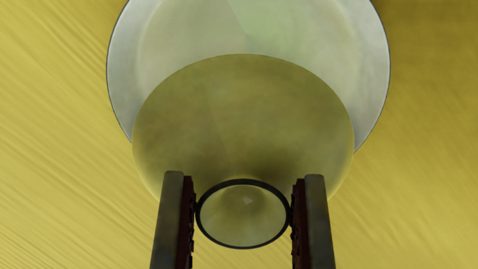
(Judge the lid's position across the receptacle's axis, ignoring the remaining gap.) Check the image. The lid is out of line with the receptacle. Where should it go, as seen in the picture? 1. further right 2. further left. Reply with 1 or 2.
1
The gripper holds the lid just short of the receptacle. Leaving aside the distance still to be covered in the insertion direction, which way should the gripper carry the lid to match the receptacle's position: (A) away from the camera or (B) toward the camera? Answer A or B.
B
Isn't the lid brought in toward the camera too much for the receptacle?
No
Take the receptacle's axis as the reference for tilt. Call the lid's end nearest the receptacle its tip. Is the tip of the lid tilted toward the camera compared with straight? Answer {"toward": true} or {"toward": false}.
{"toward": true}
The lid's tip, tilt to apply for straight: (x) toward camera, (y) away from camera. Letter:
y
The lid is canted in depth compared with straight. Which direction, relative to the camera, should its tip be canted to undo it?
Away from the camera
